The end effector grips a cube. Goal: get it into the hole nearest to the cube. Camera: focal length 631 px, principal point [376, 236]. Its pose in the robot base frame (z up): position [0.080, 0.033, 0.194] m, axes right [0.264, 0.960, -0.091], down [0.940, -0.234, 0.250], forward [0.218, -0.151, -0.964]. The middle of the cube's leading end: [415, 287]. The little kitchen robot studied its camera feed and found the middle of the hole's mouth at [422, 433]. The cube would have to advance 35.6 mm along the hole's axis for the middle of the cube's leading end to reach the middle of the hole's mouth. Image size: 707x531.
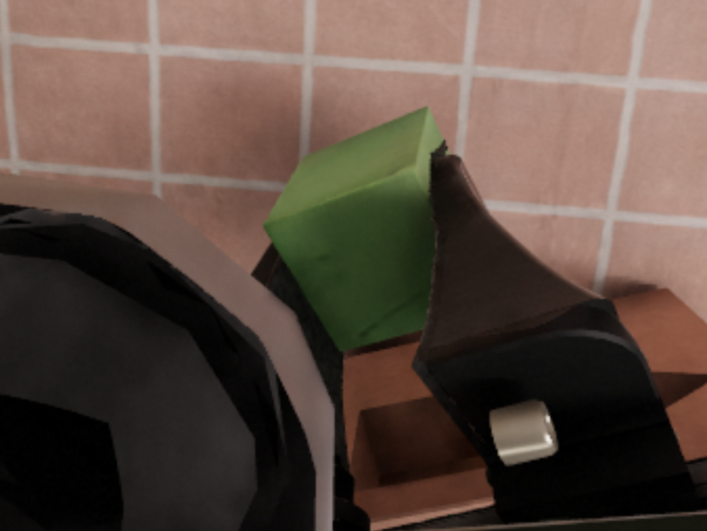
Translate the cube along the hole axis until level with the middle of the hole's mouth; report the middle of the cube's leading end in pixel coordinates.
[452, 420]

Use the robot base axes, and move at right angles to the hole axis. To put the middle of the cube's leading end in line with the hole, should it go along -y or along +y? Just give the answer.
-y

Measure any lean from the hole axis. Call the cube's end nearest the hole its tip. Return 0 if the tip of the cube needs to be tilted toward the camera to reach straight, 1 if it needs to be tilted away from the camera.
0

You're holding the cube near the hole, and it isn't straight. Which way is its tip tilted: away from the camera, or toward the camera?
away

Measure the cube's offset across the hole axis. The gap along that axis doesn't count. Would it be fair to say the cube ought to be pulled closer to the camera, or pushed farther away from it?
pulled

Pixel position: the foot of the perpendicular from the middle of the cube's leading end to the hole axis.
[384, 299]

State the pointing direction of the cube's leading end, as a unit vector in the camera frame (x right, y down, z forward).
[0.44, 0.80, 0.41]

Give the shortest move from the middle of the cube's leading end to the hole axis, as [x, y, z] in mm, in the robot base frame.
[0.0, -7.4, 3.3]

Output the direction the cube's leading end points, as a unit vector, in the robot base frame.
[0.95, 0.18, -0.24]

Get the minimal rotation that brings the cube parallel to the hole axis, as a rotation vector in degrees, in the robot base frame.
[0, -14, -10]

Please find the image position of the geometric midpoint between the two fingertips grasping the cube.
[381, 214]

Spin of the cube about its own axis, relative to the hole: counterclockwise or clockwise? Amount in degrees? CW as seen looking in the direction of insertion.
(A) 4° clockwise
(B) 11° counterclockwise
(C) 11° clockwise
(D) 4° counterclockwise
C

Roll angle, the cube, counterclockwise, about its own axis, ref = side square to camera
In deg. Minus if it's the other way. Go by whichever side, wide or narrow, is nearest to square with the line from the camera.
-22

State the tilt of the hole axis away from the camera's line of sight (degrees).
60°

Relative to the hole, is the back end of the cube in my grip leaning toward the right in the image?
No

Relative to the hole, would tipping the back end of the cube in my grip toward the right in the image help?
Yes

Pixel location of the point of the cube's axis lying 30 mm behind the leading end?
[357, 180]

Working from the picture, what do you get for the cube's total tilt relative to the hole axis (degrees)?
17°
